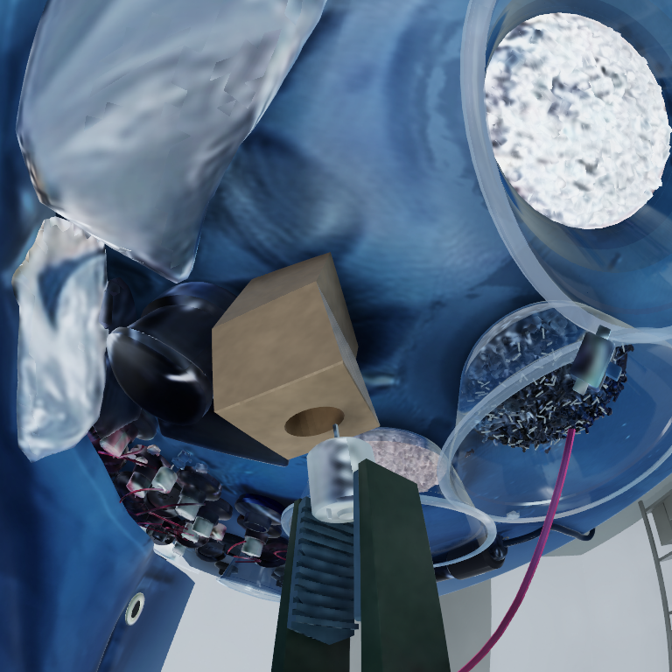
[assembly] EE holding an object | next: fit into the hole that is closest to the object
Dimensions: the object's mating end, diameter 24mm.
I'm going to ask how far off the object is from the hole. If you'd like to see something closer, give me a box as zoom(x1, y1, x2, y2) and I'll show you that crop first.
zoom(200, 350, 480, 630)
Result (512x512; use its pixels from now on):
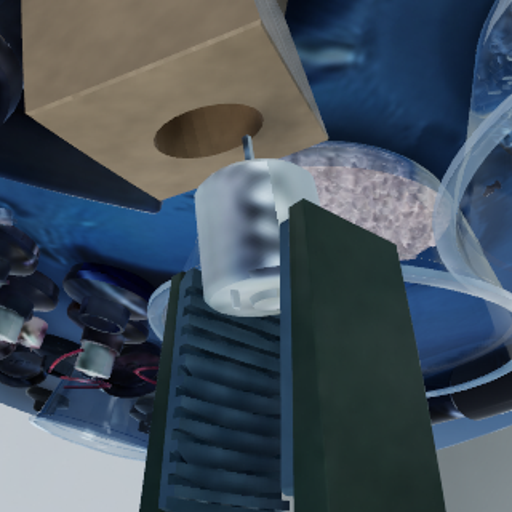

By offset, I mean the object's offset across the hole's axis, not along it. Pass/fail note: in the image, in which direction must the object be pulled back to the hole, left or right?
Left

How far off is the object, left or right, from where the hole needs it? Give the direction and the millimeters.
7.6 mm right

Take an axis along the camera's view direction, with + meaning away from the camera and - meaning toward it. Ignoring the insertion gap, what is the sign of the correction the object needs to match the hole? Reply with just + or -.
+

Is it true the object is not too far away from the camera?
Yes

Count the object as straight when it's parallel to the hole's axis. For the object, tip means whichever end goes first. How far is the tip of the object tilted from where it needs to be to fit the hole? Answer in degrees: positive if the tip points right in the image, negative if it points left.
+6°

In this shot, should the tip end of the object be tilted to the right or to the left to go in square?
It should be tilted to the left.

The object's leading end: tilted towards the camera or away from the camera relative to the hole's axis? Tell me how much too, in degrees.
Away, 10 degrees

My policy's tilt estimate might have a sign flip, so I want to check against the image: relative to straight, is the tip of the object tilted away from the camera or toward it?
The tip is tilted away from the camera.

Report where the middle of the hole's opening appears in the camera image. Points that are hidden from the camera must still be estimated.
[209, 132]

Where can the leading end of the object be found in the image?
[246, 137]

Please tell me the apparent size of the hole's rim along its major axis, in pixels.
112 px

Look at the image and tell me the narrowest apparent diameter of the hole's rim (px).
50 px

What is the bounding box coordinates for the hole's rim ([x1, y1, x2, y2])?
[153, 103, 263, 158]

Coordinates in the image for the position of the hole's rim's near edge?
[200, 107]

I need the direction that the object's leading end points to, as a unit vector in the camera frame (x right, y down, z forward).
[-0.13, -0.63, 0.77]

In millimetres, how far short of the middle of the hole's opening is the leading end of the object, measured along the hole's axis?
6.7 mm

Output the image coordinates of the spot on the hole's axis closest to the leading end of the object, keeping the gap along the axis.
[215, 159]

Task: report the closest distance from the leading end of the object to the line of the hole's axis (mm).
10.3 mm
